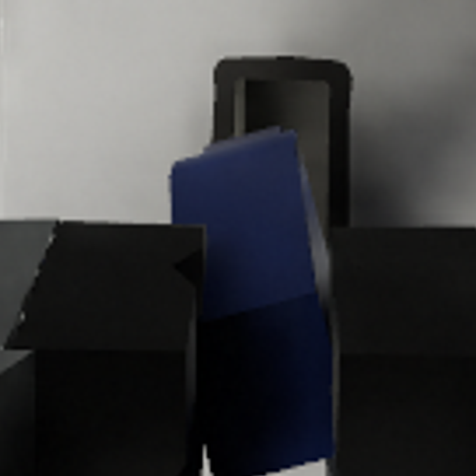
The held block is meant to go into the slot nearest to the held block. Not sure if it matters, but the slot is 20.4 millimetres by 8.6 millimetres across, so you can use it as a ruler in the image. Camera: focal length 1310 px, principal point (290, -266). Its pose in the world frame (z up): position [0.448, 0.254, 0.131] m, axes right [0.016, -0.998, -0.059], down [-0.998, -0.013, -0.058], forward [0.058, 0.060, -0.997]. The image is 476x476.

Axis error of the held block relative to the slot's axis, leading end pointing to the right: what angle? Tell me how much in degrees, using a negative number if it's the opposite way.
-3
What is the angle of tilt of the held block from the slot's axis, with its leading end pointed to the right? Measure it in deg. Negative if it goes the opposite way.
-3
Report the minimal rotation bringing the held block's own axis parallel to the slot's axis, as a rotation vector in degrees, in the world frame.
[-4, 0, 0]
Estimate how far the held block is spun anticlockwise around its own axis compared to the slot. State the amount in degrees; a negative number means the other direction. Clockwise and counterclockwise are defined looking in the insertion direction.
16
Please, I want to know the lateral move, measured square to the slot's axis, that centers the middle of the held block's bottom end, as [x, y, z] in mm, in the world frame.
[2.1, -0.2, 0.0]
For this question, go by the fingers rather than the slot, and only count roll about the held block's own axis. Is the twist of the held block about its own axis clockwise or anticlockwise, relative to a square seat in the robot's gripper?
Anticlockwise
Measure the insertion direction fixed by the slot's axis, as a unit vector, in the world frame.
[0.00, 0.00, -1.00]
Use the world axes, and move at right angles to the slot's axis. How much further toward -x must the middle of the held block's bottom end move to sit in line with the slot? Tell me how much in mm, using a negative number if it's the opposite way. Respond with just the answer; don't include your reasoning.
-2.1
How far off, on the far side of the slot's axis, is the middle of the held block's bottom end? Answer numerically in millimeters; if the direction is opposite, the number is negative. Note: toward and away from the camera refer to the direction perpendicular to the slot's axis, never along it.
2.1
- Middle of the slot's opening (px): (279, 197)
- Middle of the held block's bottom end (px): (271, 247)
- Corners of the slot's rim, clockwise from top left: (233, 77), (330, 80), (326, 319), (227, 315)
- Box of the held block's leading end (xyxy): [203, 124, 339, 371]
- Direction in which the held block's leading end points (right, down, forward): [0.00, 0.07, 1.00]
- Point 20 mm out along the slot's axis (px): (260, 279)
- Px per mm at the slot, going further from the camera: 11.6
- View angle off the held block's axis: 18 deg
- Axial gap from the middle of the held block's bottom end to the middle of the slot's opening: 6.7 mm
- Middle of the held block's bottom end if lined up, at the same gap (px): (273, 221)
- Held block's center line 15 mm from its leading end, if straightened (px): (255, 317)
